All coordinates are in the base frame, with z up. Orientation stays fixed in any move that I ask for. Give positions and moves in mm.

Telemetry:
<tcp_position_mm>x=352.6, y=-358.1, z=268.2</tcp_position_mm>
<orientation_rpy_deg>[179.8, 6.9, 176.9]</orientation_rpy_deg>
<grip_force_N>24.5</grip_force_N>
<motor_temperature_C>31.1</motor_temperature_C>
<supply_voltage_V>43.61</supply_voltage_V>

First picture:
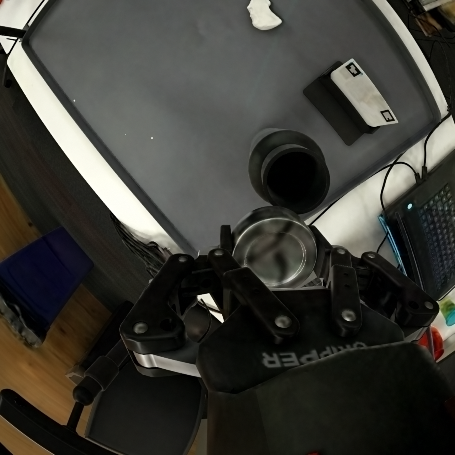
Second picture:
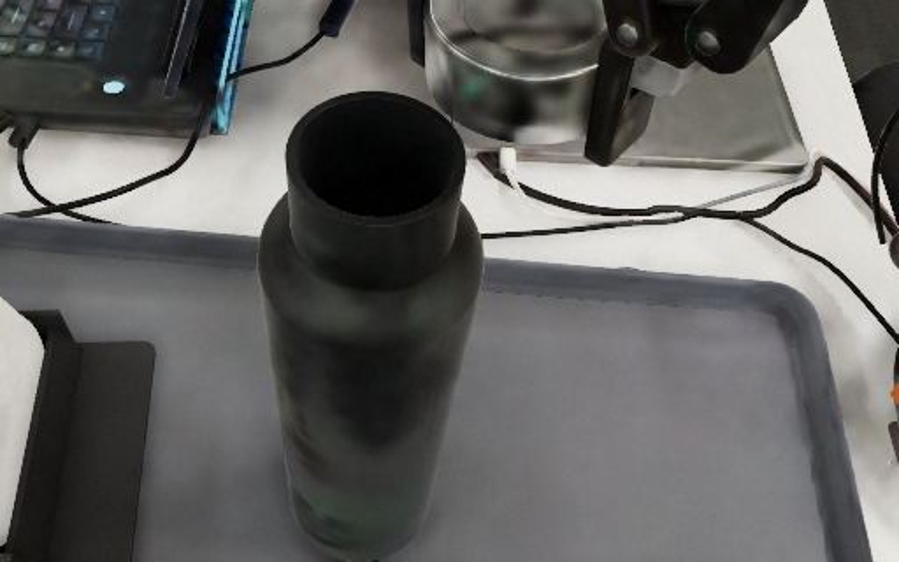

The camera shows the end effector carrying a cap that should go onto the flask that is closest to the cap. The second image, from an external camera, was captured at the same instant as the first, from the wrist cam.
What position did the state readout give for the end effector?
x=352.6, y=-358.1, z=268.2
